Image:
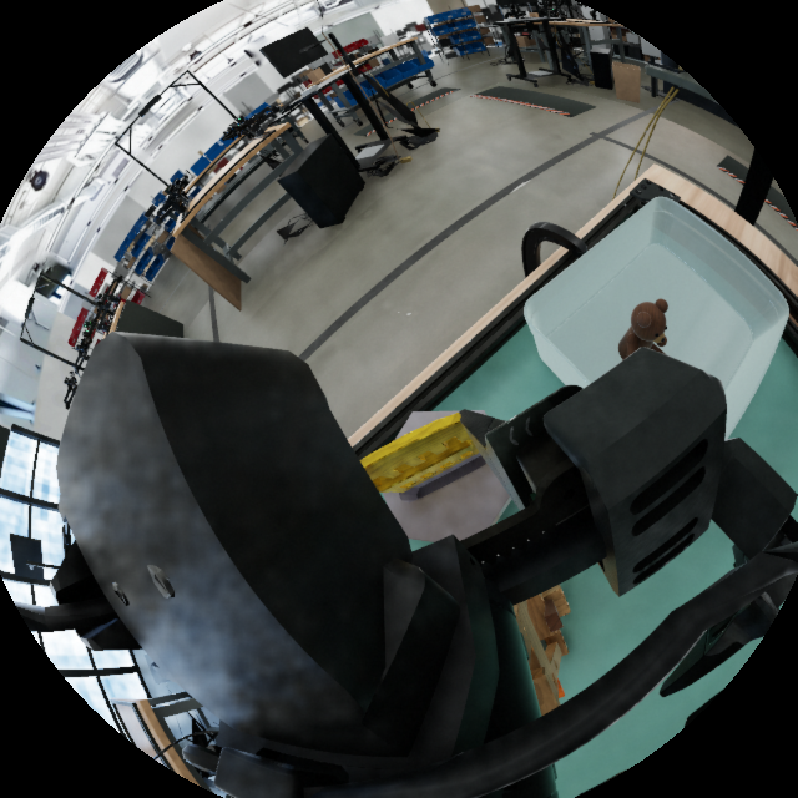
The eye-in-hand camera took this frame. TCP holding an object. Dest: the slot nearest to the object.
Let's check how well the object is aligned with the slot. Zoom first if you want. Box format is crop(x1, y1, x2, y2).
crop(320, 370, 510, 560)
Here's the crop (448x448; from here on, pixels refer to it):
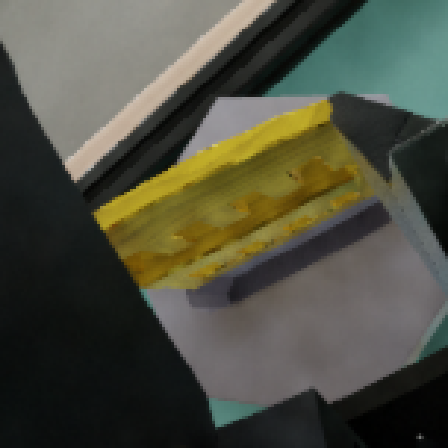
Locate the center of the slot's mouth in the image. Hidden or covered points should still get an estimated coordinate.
(288,250)
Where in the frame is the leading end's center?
(285,234)
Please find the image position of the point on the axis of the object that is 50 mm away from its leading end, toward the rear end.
(232,215)
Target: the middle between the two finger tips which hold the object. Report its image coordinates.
(203,201)
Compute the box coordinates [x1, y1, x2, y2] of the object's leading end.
[188, 174, 387, 289]
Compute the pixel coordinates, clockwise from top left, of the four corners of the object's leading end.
(188,275), (380,174), (387,188), (194,289)
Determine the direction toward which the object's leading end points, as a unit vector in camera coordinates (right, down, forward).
[0.39, 0.31, 0.87]
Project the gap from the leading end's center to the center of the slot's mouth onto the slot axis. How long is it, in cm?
Unclear from this far: probably 0 to 2.3 cm. A closer look would settle it.
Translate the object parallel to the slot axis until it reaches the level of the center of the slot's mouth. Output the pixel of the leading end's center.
(288,235)
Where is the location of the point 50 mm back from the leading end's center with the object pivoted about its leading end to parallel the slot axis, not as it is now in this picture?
(227,215)
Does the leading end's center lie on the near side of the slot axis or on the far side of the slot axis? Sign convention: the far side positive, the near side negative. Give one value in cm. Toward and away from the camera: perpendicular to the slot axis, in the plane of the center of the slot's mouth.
0.1
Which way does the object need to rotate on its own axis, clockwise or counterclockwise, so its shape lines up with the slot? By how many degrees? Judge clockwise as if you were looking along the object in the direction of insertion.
0°
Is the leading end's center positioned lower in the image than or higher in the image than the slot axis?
higher
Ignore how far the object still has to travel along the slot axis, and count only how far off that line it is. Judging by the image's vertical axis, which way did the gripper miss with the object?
Up
